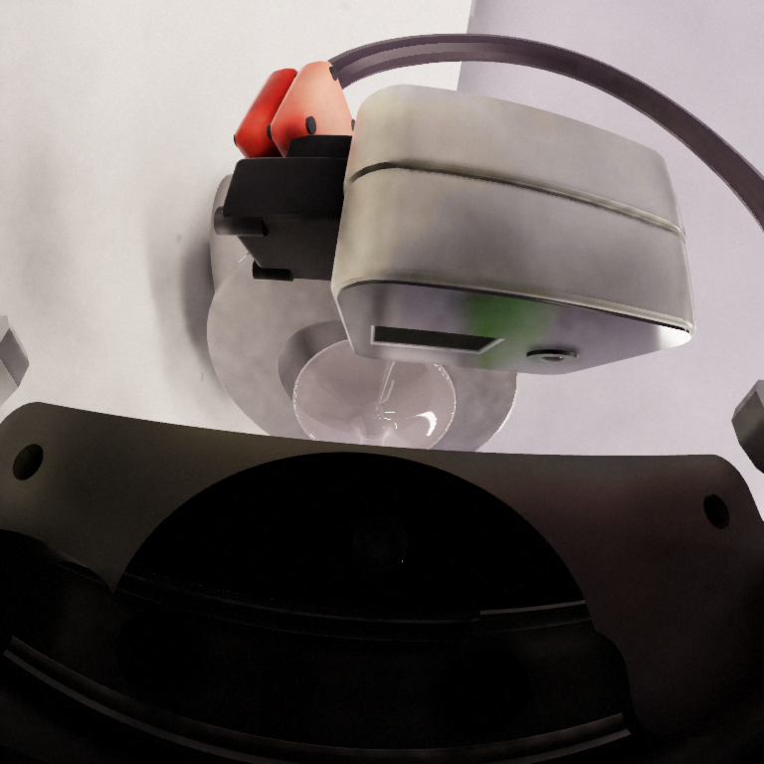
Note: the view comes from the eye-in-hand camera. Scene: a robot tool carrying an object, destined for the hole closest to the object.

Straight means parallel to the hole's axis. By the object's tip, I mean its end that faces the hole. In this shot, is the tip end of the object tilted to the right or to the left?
It's tilted to the left.

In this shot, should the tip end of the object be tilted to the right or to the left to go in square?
It should be tilted to the right.

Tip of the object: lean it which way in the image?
Right

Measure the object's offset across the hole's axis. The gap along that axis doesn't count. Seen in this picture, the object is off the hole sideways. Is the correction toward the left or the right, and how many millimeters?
Toward the left, 11.4 mm

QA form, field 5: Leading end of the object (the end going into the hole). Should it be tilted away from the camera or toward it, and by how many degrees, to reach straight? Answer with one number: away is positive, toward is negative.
-9.4°

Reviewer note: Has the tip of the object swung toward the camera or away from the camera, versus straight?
The tip has swung 9.4° away from the camera.

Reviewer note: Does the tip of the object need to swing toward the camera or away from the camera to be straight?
The tip needs to swing 9.4° toward the camera.
